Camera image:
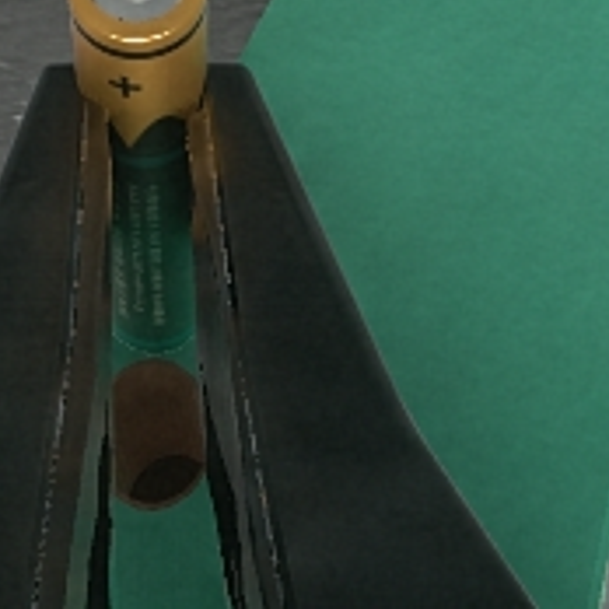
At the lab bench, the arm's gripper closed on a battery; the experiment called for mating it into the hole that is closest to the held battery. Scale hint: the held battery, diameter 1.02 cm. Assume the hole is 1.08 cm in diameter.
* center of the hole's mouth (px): (152, 430)
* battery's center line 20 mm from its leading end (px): (147, 165)
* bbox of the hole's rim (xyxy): [96, 364, 208, 503]
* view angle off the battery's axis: 26°
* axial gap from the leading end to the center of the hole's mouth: 15.7 mm
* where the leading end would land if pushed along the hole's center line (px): (174, 378)
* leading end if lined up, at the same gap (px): (129, 348)
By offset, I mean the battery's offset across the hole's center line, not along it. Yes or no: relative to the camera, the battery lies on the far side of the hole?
Yes
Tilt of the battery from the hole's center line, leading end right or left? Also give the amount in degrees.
left, 5°
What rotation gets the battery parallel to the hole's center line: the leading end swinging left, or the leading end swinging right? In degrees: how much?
right, 5°
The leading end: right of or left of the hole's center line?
right
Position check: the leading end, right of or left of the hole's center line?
right
